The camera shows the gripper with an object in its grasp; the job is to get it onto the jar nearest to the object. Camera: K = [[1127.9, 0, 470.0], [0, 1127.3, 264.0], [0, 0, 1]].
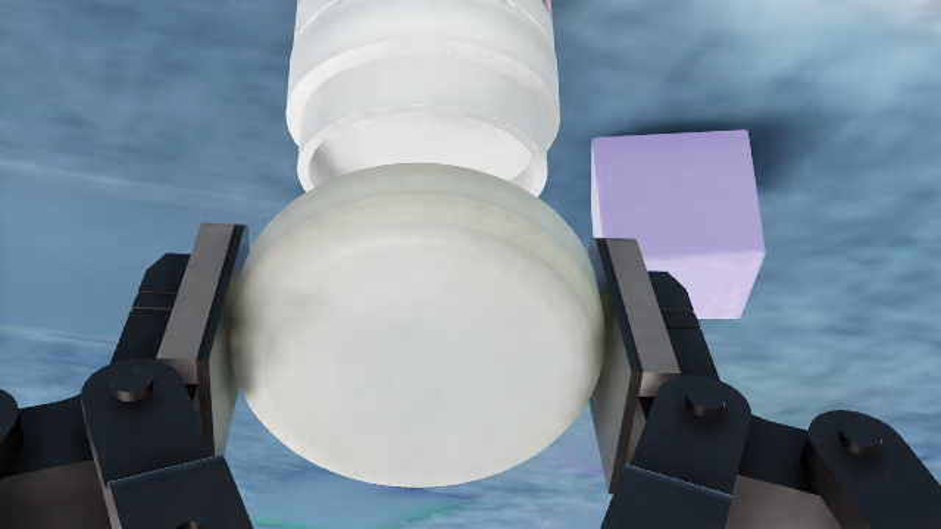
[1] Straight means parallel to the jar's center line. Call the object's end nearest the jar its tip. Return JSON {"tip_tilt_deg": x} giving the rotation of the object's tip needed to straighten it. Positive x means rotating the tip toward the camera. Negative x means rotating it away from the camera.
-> {"tip_tilt_deg": 26}
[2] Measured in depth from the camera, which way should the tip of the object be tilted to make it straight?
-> Toward the camera
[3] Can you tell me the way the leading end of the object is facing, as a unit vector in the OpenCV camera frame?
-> [-0.03, -0.61, 0.79]
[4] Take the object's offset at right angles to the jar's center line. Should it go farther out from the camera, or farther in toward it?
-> Farther out from the camera, 13 mm.
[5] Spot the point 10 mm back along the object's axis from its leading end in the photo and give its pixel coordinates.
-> (418, 355)
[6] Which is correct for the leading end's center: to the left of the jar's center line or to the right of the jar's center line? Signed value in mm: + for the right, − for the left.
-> 0
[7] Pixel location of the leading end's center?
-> (419, 311)
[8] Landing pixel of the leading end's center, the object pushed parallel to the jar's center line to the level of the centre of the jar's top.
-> (421, 137)
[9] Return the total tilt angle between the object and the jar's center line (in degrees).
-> 26°
